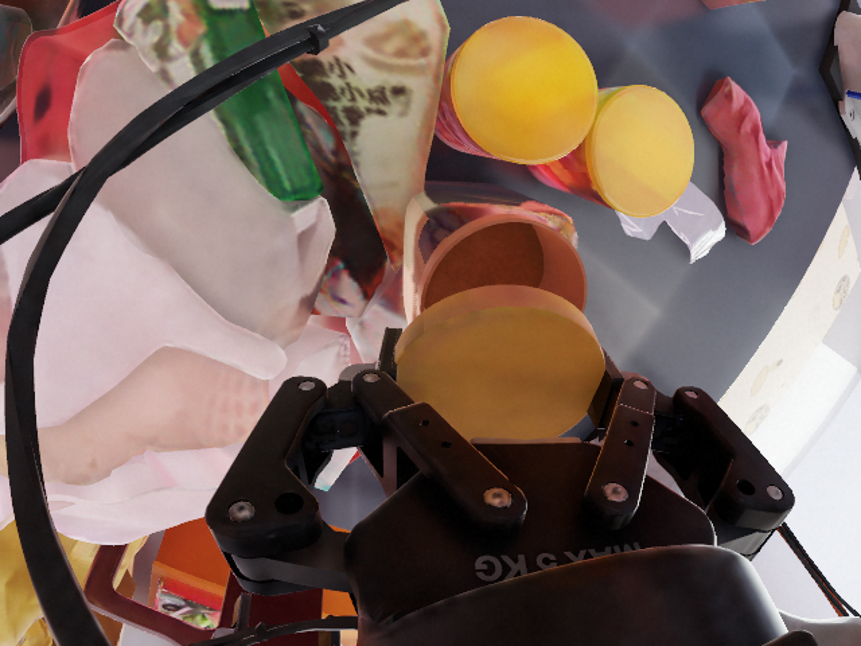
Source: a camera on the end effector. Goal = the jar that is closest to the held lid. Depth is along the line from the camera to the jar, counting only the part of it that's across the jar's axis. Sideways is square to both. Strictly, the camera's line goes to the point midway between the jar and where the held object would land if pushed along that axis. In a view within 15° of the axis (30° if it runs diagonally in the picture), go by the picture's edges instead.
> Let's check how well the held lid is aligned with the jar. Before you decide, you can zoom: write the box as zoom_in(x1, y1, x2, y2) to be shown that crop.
zoom_in(290, 140, 650, 500)
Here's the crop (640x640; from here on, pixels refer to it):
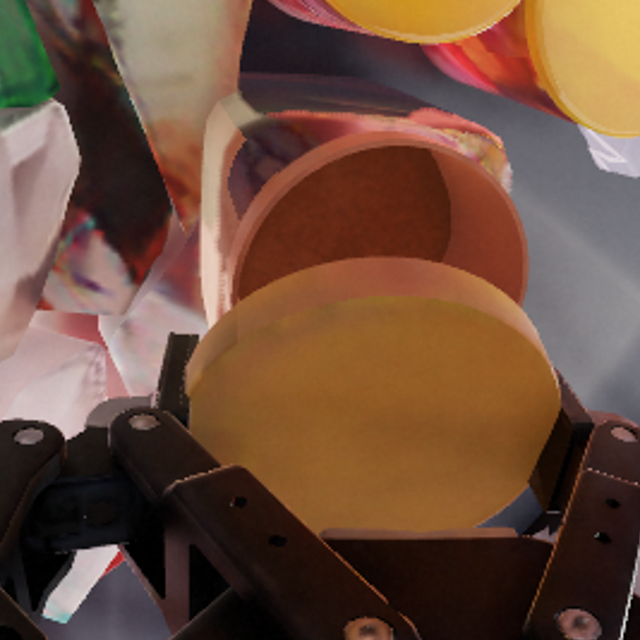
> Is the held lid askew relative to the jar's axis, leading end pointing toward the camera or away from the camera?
toward
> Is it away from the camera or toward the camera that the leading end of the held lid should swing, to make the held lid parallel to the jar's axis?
away
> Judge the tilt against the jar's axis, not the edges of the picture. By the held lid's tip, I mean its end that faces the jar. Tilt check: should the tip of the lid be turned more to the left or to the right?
left
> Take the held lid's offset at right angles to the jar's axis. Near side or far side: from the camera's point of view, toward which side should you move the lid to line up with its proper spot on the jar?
Near side
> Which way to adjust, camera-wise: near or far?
Near.
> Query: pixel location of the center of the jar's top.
(388, 294)
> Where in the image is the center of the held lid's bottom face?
(366, 414)
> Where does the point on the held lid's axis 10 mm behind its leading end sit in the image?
(372, 449)
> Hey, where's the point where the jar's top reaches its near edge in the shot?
(309, 164)
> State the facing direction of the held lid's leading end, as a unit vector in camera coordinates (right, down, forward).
[0.01, -0.62, 0.78]
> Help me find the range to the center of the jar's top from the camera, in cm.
16.8 cm
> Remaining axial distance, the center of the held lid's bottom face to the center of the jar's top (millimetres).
24.2 mm
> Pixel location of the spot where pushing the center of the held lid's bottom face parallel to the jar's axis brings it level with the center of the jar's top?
(338, 359)
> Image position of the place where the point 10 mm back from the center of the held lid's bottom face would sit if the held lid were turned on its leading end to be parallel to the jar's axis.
(380, 441)
